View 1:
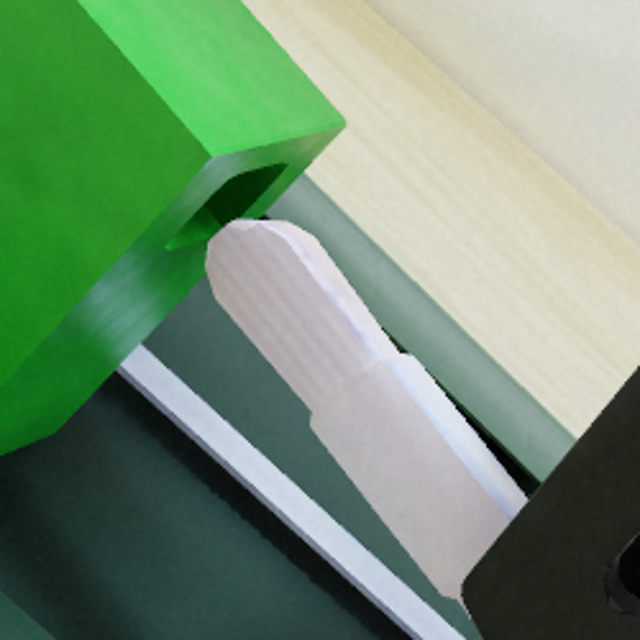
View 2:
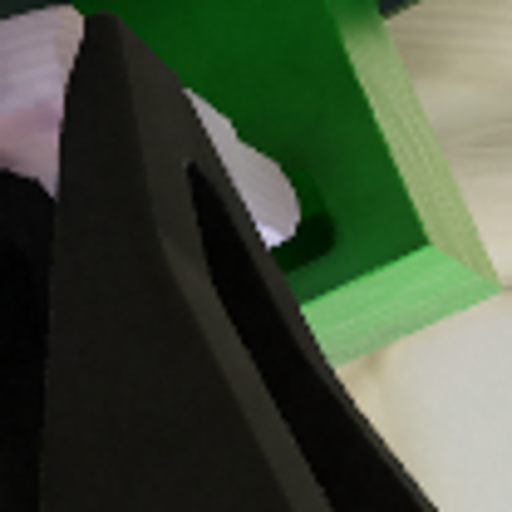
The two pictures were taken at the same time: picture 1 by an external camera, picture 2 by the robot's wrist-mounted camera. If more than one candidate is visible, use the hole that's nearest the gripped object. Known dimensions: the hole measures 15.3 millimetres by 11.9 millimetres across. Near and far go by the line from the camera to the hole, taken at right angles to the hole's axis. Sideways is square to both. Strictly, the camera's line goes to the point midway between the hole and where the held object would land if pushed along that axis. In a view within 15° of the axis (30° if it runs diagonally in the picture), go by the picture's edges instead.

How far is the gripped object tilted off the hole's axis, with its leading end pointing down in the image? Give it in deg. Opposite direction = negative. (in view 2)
2
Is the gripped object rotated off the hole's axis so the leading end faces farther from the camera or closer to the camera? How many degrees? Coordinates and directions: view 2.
closer, 2°
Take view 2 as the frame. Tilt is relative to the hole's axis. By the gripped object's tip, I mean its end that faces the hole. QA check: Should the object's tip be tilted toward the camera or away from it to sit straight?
The tip should be tilted 2° away from the camera.
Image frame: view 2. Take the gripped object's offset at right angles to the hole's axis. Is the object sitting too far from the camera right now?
Yes
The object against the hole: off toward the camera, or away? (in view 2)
away
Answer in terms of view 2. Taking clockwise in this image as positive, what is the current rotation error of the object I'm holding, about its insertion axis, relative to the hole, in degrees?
+13°
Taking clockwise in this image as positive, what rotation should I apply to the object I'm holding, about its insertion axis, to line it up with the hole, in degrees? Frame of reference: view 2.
-13°
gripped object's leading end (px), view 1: (238, 232)
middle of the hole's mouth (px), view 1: (227, 205)
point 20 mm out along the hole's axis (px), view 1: (352, 350)
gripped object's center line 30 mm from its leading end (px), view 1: (415, 458)
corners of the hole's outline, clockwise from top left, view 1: (229, 175), (295, 159), (225, 233), (157, 253)
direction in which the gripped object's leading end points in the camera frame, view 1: [-0.61, -0.78, 0.12]
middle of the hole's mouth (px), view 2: (270, 230)
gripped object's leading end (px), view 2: (249, 219)
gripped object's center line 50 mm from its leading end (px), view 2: (56, 106)
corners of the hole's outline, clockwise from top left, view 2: (200, 213), (307, 160), (343, 247), (233, 299)
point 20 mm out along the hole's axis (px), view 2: (210, 201)
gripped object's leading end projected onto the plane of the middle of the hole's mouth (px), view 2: (255, 222)
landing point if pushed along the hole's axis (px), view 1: (223, 214)
